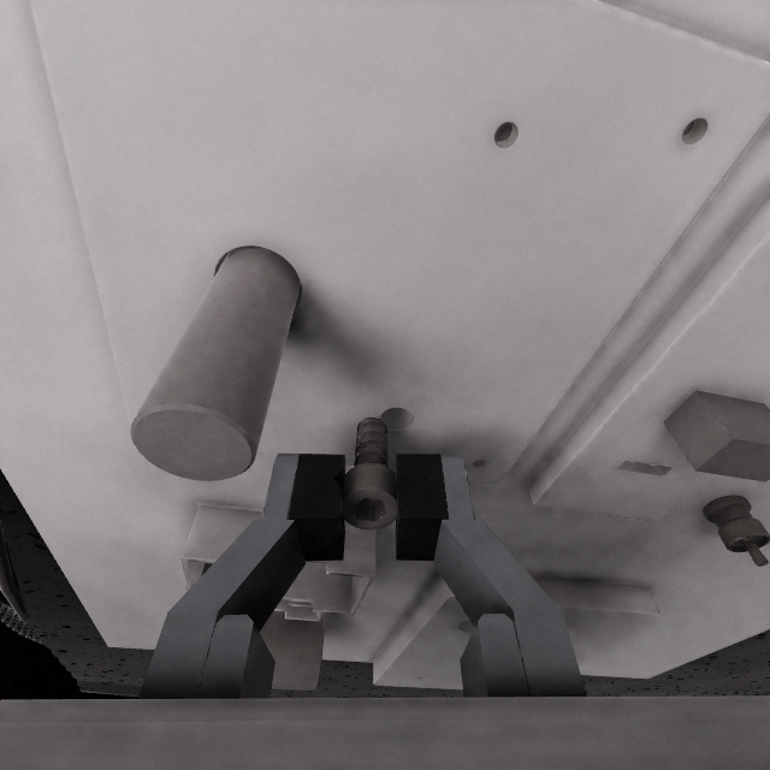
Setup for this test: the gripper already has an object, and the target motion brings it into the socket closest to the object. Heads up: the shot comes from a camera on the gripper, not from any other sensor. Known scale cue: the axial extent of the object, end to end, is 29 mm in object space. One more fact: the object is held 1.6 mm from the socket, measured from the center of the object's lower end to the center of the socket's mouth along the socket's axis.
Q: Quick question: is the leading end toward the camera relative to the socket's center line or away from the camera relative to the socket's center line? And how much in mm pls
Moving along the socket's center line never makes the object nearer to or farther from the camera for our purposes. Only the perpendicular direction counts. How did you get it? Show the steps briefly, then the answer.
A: Leading end at [372, 428], socket at [397, 419]
Gap along the axis ≈ 1.6 mm
Pushed straight in, it lands at [372, 424]
Its miss has a component of 4.3 px away from the camera
Scale that way ≈ 2.5 px/mm
Offset = 4.3 / 2.5 = 1.7 mm
Answer: Away, 1.7 mm
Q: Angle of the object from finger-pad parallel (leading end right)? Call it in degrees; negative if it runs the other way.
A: 0
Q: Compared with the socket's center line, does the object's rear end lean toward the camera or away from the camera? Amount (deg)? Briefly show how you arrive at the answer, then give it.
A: If it were straight, the object would be seen about 49° from end-on
It's seen about 37° from end-on
Its rear end leans 49 - 37 = 12° toward the camera, so its leading end points away from the camera
Answer: Toward, 12 deg
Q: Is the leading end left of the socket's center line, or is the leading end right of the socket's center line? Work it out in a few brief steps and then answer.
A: Leading end at [372, 428], socket at [397, 419]
Gap along the axis ≈ 1.6 mm
Pushed straight in, it lands at [372, 424]
Its miss has a component of 24.8 px left
Scale that way ≈ 3.72 px/mm
Offset = 24.8 / 3.72 = 6.7 mm
Answer: Left
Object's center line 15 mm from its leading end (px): [371, 466]
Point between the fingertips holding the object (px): [370, 464]
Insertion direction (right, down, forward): [-0.01, -0.68, 0.73]
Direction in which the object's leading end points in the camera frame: [-0.01, -0.52, 0.86]
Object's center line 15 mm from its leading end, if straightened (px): [371, 475]
